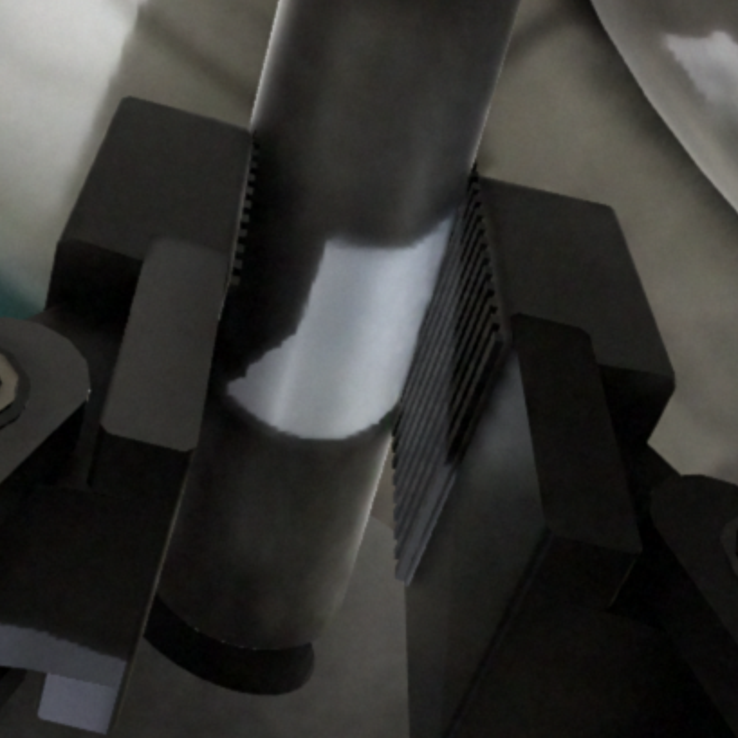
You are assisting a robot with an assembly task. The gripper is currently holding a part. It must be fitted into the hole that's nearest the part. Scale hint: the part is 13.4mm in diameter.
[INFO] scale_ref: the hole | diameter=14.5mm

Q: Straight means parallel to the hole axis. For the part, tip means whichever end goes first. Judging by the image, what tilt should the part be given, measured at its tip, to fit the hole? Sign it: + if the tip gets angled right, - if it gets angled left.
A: -8°

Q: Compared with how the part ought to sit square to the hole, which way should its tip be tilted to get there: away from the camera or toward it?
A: Toward it
